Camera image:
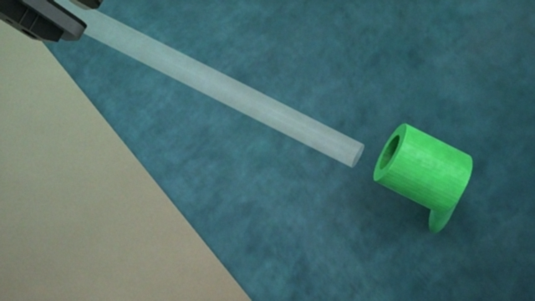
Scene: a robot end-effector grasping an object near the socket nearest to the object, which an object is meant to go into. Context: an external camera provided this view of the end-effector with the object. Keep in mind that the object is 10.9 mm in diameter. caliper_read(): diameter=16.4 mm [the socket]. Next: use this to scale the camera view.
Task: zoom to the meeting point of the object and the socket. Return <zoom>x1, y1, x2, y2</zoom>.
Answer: <zoom>240, 80, 440, 280</zoom>
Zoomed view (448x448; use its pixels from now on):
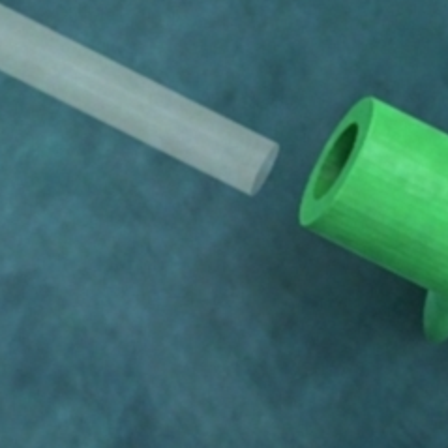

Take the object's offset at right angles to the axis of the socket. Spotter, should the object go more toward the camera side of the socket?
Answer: No

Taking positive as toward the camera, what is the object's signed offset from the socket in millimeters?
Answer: +5 mm

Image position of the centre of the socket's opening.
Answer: (335, 161)

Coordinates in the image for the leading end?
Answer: (264, 169)

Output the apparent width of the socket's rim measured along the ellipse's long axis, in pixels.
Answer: 87 px

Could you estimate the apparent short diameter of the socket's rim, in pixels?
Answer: 20 px

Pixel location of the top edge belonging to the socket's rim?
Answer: (355, 122)

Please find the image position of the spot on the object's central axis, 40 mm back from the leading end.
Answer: (72, 73)

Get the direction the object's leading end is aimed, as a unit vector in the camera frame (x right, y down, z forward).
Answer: [0.89, 0.45, 0.02]

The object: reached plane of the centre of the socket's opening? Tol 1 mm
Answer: No

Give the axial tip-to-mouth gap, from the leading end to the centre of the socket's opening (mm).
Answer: 12 mm

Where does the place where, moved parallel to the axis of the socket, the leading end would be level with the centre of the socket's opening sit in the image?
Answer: (322, 198)

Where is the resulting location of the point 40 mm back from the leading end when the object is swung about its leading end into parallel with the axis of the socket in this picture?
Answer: (72, 73)
